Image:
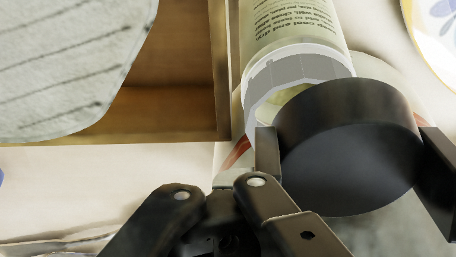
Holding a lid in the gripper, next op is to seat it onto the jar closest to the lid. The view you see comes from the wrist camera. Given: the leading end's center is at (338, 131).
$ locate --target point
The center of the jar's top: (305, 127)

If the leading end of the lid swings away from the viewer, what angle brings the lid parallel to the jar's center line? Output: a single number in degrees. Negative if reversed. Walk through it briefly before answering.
Leading end at (338, 131)
20 mm back along its center line: (349, 175)
If it were straight, that would be at (349, 173)
The difference has a component of 3.1 px away from the viewer
At about 2.09 px/mm, that's 3.1 / 2.09 = 1.5 mm
Its rear end leans asin(1.5 / 20) = 4° that way, so its leading end points toward the viewer
Answer: +4
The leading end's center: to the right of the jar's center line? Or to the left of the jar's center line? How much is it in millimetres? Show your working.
Leading end at (338, 131), jar at (305, 127)
Gap along the axis ≈ 6.9 mm
Pushed straight on, it lands at (335, 118)
Its miss has a component of 31.4 px to the right
Scale that way ≈ 2.78 px/mm
Offset = 31.4 / 2.78 = 11.3 mm
Answer: right, 11.3 mm
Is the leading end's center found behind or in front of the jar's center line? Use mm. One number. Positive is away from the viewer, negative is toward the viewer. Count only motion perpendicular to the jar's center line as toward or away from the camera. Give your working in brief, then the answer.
Leading end at (338, 131), jar at (305, 127)
Gap along the axis ≈ 6.9 mm
Pushed straight on, it lands at (335, 118)
Its miss has a component of 2.2 px toward the viewer
Scale that way ≈ 2.04 px/mm
Offset = 2.2 / 2.04 = 1.1 mm
Answer: -1.1
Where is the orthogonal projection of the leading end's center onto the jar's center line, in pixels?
(307, 140)
